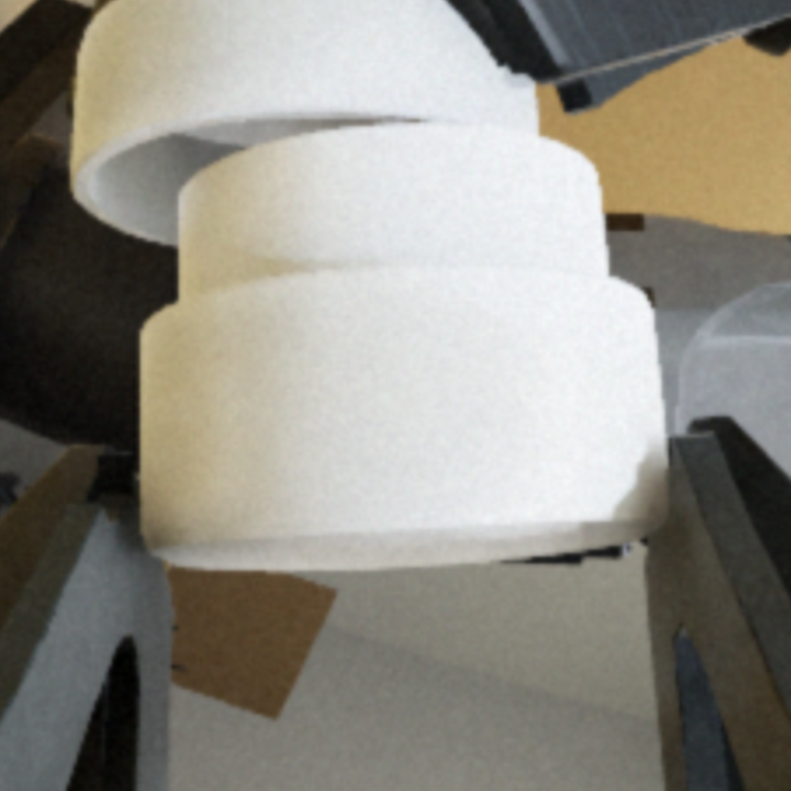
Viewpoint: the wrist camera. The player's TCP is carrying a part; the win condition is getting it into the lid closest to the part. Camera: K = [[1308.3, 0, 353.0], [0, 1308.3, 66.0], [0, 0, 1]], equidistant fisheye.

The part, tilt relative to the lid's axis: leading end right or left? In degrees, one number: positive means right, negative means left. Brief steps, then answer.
Leading end at (389, 202)
20 mm back along its center line: (405, 492)
If it were straight, that would be at (399, 493)
The difference has a component of 6.0 px right
At about 15.45 px/mm, that's 6.0 / 15.45 = 0.4 mm
Its back end leans asin(0.4 / 20) = 1° that way, so its leading end points left
So: -1
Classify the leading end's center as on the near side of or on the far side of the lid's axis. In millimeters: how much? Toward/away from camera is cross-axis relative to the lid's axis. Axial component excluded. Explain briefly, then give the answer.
Leading end at (389, 202), lid at (306, 196)
Gap along the axis ≈ 1.5 mm
Pushed straight in, it lands at (388, 181)
Its miss has a component of 13.3 px to the near side
Scale that way ≈ 4.47 px/mm
Offset = 13.3 / 4.47 = 3.0 mm
So: 3.0 mm to the near side
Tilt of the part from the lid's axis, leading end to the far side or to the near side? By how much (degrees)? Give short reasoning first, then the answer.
If it were straight, the part would be seen about 72° from end-on
It's seen about 72° from end-on
Its back end leans 72 - 72 = 0°
So: 0°
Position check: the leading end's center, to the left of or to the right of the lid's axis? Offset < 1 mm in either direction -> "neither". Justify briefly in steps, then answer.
Leading end at (389, 202), lid at (306, 196)
Gap along the axis ≈ 1.5 mm
Pushed straight in, it lands at (388, 181)
Its miss has a component of 81.9 px right
Scale that way ≈ 14.23 px/mm
Offset = 81.9 / 14.23 = 5.8 mm
So: Right
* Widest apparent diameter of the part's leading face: 420 px
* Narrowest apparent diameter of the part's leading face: 135 px
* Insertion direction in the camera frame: [-0.03, -0.92, 0.40]
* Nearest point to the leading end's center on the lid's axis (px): (307, 217)
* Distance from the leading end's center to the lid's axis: 6.5 mm
